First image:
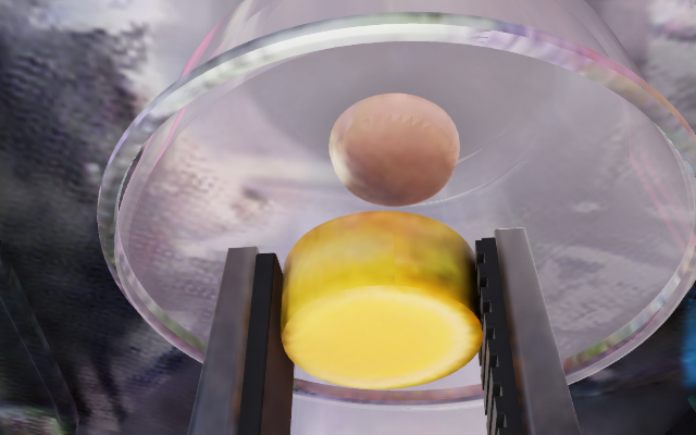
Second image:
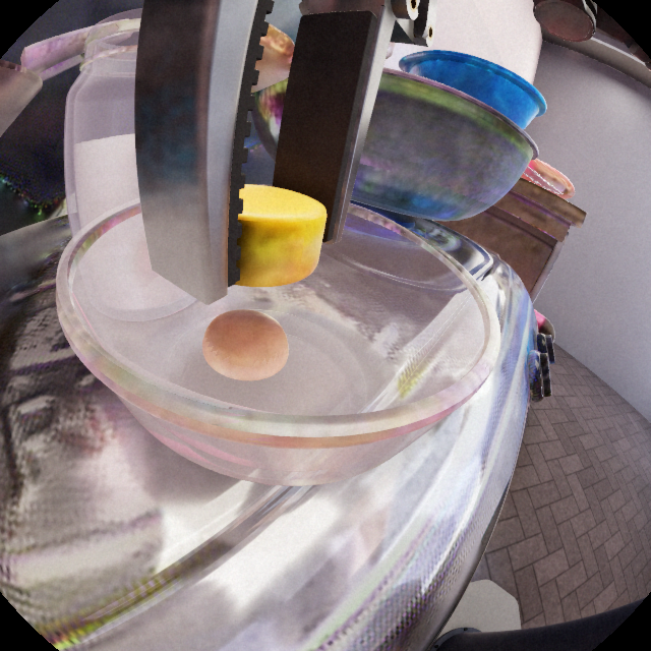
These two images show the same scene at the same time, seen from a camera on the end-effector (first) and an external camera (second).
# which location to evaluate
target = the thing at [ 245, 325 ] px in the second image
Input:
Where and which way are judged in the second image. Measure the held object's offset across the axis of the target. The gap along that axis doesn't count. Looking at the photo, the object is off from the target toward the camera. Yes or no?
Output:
No

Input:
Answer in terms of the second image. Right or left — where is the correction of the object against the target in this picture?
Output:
Left

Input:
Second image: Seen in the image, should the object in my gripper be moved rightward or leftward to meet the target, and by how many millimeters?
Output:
Leftward, 1 mm
